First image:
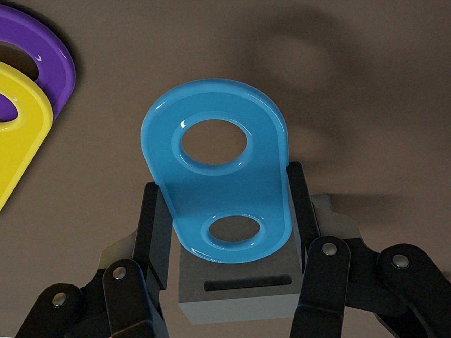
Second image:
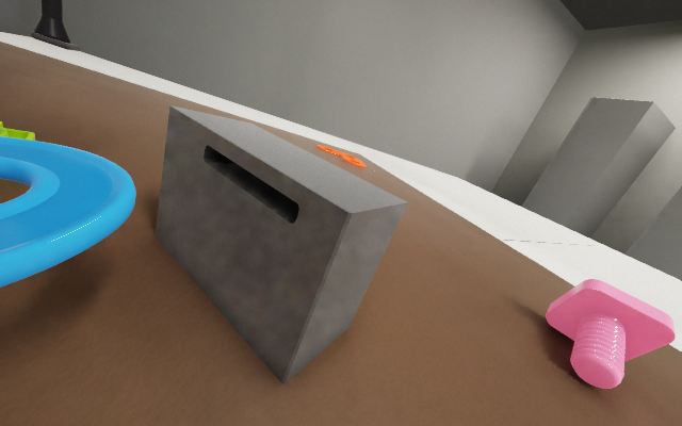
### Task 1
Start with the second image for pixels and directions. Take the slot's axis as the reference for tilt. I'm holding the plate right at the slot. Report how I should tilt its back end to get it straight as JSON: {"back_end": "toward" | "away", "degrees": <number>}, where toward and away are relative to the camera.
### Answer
{"back_end": "toward", "degrees": 2}
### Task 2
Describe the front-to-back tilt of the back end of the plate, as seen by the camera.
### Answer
Leaning away from the camera
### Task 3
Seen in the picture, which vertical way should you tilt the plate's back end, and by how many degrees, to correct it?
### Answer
Up, 7°
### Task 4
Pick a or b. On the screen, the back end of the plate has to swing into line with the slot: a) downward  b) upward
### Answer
b
